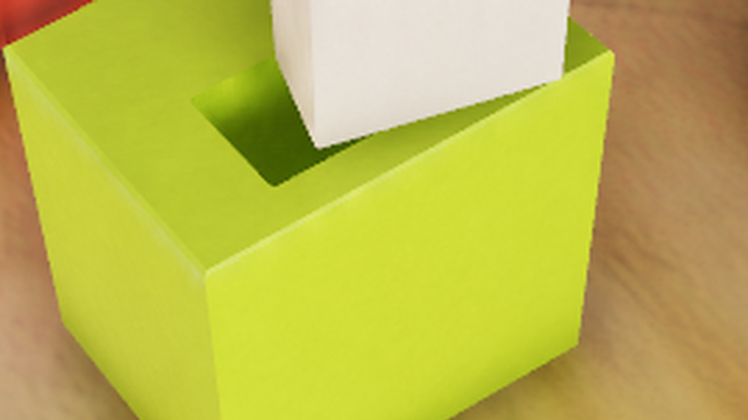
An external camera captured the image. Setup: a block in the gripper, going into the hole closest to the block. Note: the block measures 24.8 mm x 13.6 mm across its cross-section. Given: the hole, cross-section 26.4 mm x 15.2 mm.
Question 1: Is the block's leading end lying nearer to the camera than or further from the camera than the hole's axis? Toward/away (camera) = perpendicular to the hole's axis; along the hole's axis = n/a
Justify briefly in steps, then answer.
Leading end at (415, 68), hole at (341, 83)
Gap along the axis ≈ 0.5 mm
Pushed straight in, it lands at (415, 72)
Its miss has a component of 7.8 px further from the camera
Scale that way ≈ 7.14 px/mm
Offset = 7.8 / 7.14 = 1.1 mm
Answer: further
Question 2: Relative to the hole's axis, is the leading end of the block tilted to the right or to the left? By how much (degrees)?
0°
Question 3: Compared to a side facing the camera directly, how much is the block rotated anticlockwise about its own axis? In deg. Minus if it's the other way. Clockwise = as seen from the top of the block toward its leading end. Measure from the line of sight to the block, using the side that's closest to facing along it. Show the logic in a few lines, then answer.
Across its leading end, its midline runs from (294, 103) to (536, 33)
Square to the camera, that would run from (289, 73) to (545, 64)
So it's rolled about 20° anticlockwise
Answer: 20
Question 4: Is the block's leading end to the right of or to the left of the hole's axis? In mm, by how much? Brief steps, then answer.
Leading end at (415, 68), hole at (341, 83)
Gap along the axis ≈ 0.5 mm
Pushed straight in, it lands at (415, 72)
Its miss has a component of 74.3 px to the right
Scale that way ≈ 10.28 px/mm
Offset = 74.3 / 10.28 = 7.2 mm
Answer: right, 7.2 mm
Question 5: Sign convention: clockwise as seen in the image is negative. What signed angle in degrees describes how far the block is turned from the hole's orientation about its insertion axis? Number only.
-17
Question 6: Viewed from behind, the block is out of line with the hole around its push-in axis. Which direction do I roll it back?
Counterclockwise
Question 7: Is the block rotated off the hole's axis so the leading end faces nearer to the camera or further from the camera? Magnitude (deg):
further, 1°
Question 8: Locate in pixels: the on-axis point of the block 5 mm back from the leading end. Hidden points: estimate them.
(416, 31)
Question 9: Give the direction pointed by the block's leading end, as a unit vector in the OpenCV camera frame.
[0.16, 0.54, 0.83]
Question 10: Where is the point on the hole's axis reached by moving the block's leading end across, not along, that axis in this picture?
(341, 79)
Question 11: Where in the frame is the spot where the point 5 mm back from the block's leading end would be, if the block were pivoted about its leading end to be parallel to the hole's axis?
(416, 30)
